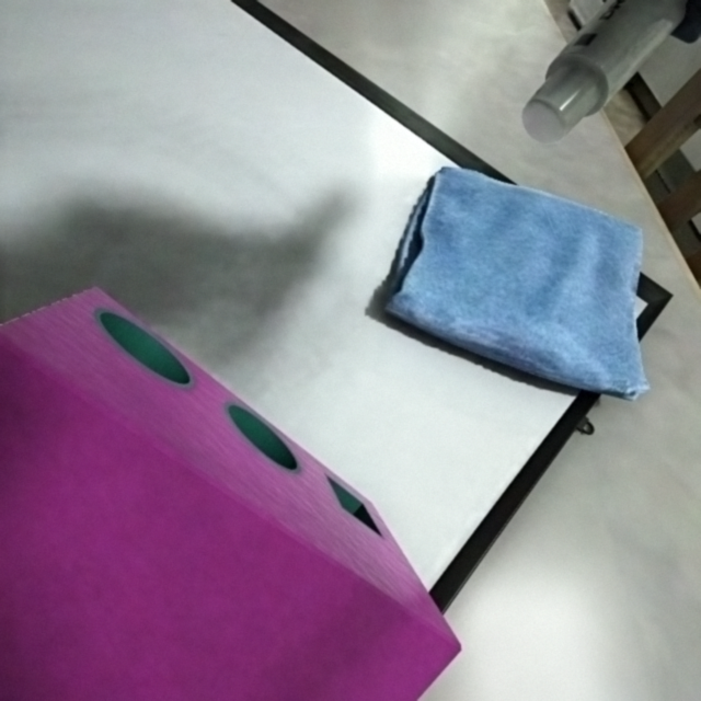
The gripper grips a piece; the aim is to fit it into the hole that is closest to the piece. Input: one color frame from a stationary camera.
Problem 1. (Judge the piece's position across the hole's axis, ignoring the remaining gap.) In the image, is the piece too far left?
Yes

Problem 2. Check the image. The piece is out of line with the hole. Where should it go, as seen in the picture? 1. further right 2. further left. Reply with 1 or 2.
1

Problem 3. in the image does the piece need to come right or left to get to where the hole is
right
